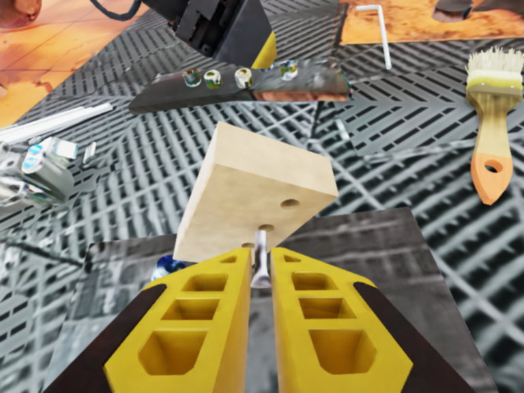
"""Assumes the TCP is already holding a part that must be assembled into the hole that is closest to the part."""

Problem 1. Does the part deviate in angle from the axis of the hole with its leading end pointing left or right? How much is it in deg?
Right, 1°

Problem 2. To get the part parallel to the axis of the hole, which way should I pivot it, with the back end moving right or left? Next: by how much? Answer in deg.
Right, 1°

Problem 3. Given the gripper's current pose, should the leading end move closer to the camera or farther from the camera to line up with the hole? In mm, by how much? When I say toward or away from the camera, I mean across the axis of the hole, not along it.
Farther, 5.2 mm

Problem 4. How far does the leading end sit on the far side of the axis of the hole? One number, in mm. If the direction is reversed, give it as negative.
-5.2

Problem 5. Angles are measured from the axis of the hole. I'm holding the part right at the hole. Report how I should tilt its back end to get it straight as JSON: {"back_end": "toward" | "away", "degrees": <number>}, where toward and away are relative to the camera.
{"back_end": "toward", "degrees": 8}

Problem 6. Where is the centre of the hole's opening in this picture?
(266, 228)

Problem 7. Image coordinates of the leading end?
(260, 232)

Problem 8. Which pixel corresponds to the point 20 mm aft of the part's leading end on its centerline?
(260, 281)

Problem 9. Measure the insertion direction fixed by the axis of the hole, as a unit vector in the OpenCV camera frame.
[-0.03, -0.82, 0.57]

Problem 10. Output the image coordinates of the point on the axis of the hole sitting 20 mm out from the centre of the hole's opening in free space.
(268, 272)

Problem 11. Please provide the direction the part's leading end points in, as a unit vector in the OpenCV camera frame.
[-0.01, -0.89, 0.45]

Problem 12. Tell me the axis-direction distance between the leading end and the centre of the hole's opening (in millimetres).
4.4 mm

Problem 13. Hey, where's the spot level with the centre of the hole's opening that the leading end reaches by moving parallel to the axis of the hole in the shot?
(260, 223)

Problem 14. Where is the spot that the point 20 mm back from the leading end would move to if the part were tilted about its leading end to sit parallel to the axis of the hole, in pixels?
(261, 280)
